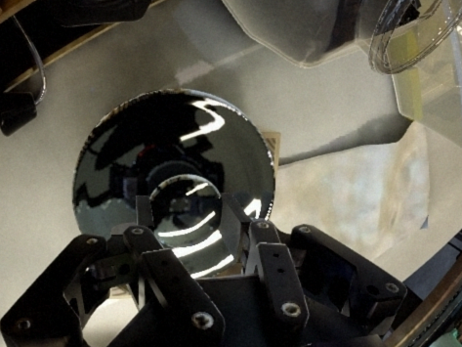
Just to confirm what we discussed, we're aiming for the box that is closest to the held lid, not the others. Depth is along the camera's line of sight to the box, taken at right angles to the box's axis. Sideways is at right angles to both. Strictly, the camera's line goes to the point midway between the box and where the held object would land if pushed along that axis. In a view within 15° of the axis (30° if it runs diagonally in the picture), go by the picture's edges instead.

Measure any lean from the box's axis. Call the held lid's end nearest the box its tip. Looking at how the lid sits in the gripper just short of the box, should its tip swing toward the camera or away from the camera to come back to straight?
Its tip should swing 2° toward the camera.
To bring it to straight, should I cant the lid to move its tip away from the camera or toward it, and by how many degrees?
Tip toward the camera, 2°
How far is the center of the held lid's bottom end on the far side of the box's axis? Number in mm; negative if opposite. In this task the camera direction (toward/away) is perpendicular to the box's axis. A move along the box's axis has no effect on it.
-34
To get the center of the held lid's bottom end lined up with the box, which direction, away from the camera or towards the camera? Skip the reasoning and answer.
Away
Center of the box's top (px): [192, 222]
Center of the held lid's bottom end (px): [174, 190]
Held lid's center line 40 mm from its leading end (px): [185, 213]
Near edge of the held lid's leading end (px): [121, 103]
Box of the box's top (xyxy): [94, 132, 281, 300]
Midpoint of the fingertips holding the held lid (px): [182, 211]
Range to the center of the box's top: 23.1 cm
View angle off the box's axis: 28 deg
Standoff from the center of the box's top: 14 mm
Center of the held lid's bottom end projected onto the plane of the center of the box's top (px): [170, 183]
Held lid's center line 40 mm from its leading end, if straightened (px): [188, 214]
